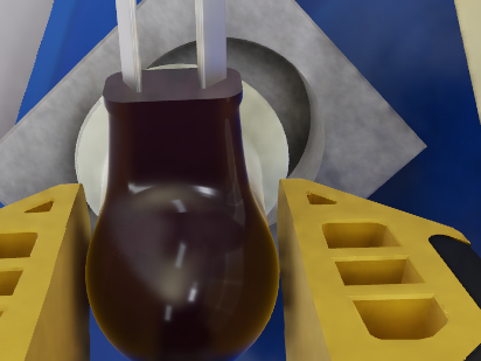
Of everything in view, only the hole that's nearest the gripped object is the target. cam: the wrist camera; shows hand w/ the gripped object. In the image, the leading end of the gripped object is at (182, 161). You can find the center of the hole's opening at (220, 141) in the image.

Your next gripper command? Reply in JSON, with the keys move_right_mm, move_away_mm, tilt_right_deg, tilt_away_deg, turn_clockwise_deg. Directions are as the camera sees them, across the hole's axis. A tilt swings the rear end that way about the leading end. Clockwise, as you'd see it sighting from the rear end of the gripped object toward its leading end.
{"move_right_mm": 9.4, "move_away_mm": -2.5, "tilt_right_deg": 0, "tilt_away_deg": -13, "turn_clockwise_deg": 0}
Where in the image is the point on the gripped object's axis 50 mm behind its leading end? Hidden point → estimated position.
(182, 304)
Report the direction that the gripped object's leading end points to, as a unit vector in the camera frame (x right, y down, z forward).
[-0.01, -0.44, 0.90]
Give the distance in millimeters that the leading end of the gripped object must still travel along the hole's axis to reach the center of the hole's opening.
Can't tell exactly when looking along the axis: about 0 to 16 mm. A side view would help.
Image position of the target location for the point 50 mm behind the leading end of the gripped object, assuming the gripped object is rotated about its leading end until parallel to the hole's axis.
(179, 247)
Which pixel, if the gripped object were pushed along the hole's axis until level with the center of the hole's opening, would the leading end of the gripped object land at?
(182, 153)
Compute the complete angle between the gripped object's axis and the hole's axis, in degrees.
12.7 degrees
